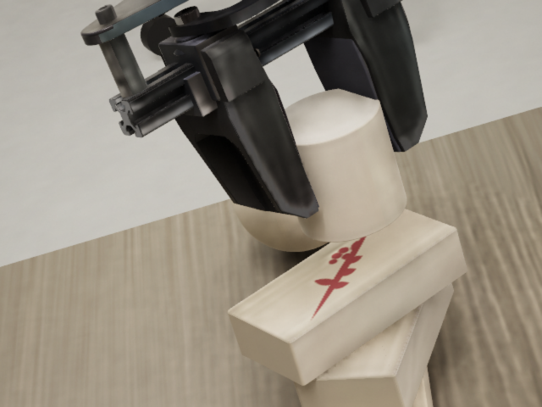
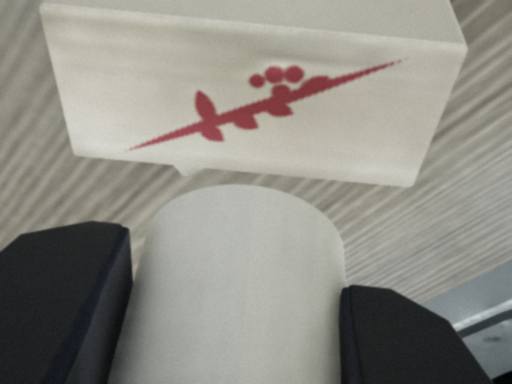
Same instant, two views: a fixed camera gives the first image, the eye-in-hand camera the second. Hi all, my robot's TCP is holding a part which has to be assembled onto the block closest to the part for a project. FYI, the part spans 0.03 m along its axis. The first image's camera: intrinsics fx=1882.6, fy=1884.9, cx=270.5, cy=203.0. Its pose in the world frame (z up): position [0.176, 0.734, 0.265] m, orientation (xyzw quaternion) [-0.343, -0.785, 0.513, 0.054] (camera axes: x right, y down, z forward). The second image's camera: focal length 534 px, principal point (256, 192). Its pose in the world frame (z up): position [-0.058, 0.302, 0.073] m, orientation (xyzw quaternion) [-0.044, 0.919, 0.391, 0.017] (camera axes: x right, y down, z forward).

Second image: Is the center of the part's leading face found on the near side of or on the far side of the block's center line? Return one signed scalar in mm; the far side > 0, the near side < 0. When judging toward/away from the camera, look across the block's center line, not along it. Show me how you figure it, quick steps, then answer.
The second image: leading end at (244, 252), block at (247, 108)
The first image: leading end at (353, 212), block at (342, 268)
Let g be the gap along the axis, d the offset away from the second image's camera, and s the offset to the right in the second image
s ≈ 2.0 mm
In the second image it looks 21.0 mm out along the axis: 0.61 g + 0.79 d - 0.01 s = 21.0
In the first image it looks 13.3 mm out along the axis: 0.86 g - 0.44 d + 0.25 s = 13.3
Solving: g = 20.4 mm, d = 10.8 mm
Final answer: 10.8
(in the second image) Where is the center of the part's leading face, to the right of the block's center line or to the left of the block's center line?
right
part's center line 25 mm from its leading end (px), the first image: (329, 131)
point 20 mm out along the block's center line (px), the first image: (323, 207)
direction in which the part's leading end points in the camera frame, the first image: [0.27, 0.85, 0.46]
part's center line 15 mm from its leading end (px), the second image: (235, 345)
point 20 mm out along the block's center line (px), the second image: (236, 199)
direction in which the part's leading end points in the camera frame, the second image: [0.06, -0.71, 0.70]
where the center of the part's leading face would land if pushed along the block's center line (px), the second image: (253, 159)
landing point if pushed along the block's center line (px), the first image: (372, 276)
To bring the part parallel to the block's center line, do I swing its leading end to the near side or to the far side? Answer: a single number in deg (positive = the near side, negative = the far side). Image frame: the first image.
0
